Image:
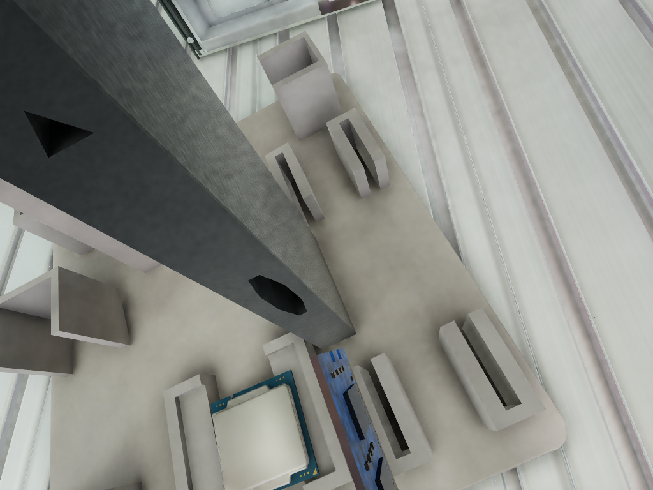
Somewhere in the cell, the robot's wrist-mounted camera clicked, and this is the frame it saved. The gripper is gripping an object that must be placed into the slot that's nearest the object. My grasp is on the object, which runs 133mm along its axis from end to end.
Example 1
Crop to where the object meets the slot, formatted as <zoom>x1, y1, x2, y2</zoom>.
<zoom>180, 100, 570, 490</zoom>
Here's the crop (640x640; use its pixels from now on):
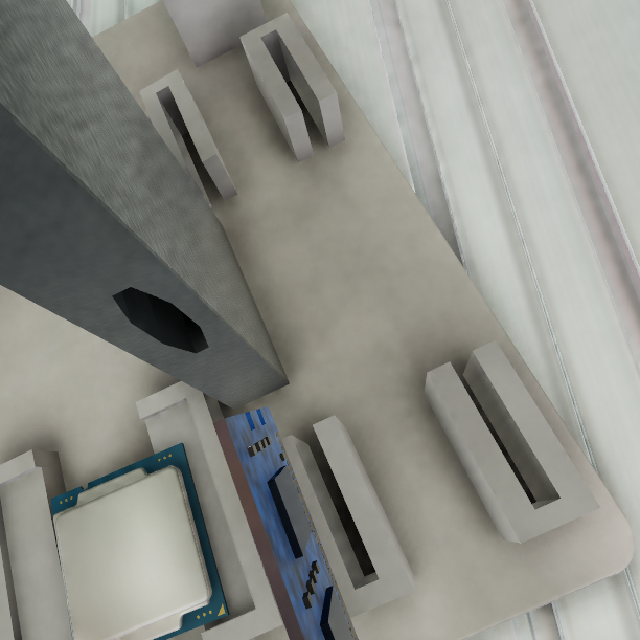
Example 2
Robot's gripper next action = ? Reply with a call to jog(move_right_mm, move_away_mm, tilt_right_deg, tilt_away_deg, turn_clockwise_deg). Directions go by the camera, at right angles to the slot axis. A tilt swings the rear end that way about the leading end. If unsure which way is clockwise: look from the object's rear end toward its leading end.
jog(-6.2, 11.5, 0, -12, 0)
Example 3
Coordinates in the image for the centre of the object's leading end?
x=246, y=412
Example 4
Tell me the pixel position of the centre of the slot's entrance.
x=168, y=325
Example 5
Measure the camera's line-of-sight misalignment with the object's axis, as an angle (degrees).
89
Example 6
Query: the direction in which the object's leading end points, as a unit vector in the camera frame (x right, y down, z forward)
[-0.36, -0.89, 0.29]
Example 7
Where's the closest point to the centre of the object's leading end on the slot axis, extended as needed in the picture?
x=209, y=447
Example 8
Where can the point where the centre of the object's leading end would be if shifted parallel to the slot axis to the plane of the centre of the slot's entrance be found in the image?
x=196, y=281
